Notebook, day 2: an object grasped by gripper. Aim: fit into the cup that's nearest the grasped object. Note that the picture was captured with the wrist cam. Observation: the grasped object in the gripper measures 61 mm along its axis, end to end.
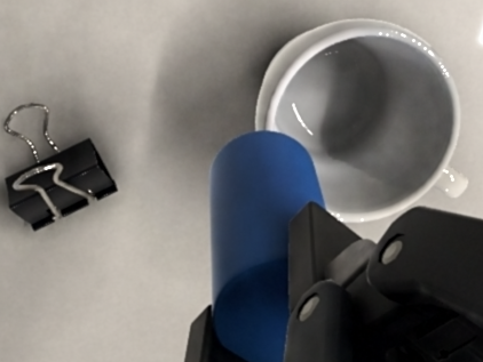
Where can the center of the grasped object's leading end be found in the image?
[262, 177]
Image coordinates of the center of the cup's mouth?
[364, 128]
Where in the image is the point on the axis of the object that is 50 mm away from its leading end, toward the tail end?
[278, 286]
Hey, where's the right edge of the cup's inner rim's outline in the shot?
[452, 124]
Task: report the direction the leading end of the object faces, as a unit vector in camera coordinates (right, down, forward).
[-0.04, -0.43, 0.90]
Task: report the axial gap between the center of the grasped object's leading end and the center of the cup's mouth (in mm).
18.2 mm
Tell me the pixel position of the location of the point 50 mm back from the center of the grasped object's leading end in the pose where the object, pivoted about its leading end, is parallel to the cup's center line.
[307, 258]
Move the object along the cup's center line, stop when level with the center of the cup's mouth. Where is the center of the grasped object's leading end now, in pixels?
[250, 156]
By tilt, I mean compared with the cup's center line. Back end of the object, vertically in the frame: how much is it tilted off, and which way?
8°, down
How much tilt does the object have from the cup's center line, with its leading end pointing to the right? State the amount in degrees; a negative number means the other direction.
7
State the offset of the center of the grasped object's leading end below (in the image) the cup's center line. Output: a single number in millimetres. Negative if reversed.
6.7
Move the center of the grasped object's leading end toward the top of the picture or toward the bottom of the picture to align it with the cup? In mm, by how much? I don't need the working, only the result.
Up, 6.7 mm
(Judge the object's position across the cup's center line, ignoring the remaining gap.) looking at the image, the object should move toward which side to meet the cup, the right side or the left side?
the right side
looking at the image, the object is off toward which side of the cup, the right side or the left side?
the left side
